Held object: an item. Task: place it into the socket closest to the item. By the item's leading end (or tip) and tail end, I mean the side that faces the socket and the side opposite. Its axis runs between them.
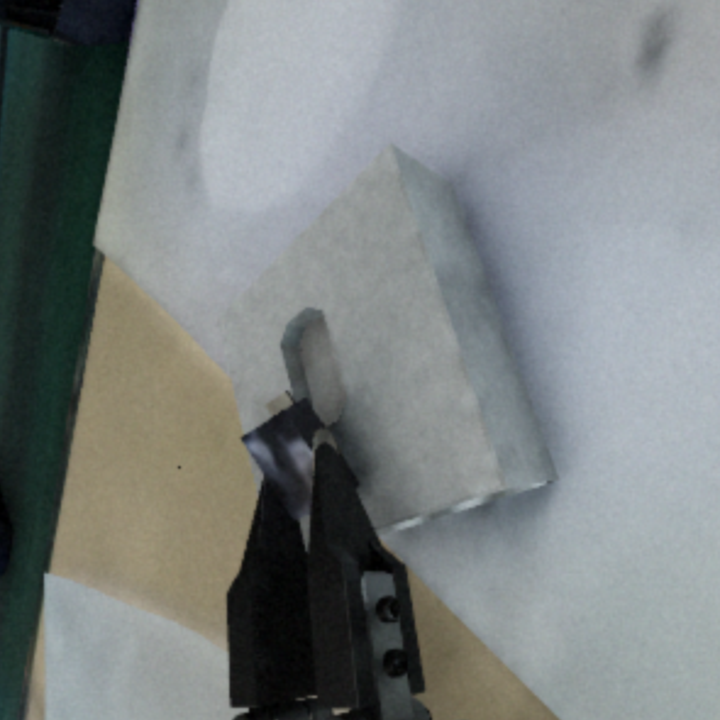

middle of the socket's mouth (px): (311, 369)
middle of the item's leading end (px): (316, 448)
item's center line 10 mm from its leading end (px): (295, 464)
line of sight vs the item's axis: 43 degrees
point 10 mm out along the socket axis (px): (284, 366)
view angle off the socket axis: 48 degrees
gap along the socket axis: 6.4 mm
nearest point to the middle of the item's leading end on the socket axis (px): (294, 367)
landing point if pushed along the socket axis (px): (333, 447)

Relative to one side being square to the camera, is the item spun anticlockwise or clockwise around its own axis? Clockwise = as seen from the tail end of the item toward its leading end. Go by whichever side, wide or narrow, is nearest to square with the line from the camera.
clockwise

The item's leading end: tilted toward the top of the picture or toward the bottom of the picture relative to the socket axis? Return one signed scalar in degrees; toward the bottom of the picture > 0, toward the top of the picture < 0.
-22

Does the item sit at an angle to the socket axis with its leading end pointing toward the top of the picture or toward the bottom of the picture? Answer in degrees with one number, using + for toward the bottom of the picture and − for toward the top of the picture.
-22

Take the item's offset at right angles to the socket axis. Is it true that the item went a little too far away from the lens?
No

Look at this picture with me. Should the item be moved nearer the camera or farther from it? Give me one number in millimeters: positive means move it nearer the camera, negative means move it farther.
-10.8 mm

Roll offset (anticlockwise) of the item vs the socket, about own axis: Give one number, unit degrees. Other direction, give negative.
0

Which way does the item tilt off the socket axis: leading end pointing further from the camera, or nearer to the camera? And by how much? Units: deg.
13 degrees further

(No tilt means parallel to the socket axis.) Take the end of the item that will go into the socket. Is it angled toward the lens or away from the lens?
Away from the lens
